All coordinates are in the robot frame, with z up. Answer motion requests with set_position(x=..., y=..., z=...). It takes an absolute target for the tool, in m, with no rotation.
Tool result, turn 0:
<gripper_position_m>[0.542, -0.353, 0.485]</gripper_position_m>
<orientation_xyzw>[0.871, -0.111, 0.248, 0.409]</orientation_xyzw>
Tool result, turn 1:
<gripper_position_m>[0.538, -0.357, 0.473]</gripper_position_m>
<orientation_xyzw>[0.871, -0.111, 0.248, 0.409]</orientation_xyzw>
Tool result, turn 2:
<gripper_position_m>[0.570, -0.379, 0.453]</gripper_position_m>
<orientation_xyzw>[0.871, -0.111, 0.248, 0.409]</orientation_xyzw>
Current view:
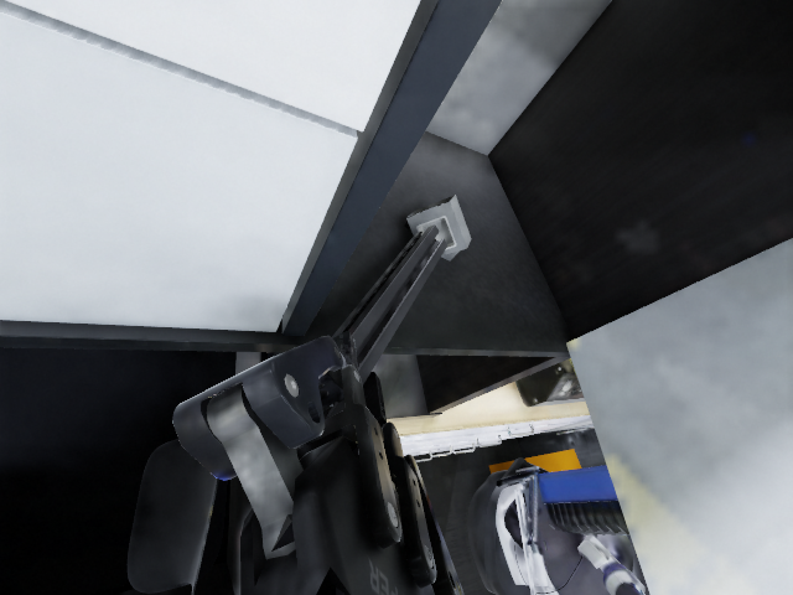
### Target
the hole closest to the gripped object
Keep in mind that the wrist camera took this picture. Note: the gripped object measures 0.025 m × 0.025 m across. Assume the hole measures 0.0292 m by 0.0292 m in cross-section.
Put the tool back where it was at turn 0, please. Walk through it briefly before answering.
Now at [0.570, -0.379, 0.453]
Move by [-0.028, 0.026, 0.032]
x: 0.570 - 0.028 = 0.542
y: -0.379 + 0.026 = -0.353
z: 0.453 + 0.032 = 0.485
Final answer: set_position(x=0.542, y=-0.353, z=0.485)
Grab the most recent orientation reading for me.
[0.871, -0.111, 0.248, 0.409]
